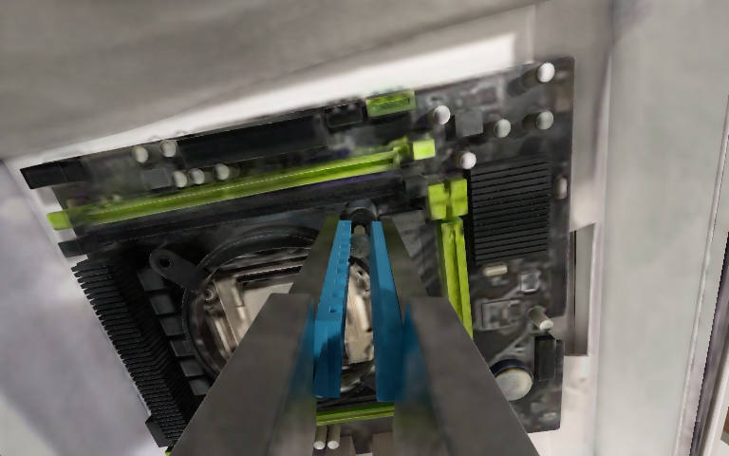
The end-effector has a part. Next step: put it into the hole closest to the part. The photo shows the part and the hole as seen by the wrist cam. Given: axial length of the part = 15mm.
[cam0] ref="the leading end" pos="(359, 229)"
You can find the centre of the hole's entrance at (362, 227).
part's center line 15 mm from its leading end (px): (359, 247)
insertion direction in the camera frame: [0.00, -0.30, 0.95]
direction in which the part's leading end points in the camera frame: [-0.01, -0.37, 0.93]
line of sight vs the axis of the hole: 17 degrees
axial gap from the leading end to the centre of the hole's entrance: 1.0 mm
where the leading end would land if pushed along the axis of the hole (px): (359, 229)
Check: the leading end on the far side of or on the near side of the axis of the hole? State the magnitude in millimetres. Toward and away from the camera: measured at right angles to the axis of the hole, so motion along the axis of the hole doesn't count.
far side, 0.6 mm
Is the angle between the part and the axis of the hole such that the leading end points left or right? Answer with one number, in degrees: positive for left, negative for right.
1
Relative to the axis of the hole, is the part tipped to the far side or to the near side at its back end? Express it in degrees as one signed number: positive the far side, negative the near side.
4
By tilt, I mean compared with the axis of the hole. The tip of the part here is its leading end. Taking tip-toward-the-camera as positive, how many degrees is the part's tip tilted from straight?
4 degrees
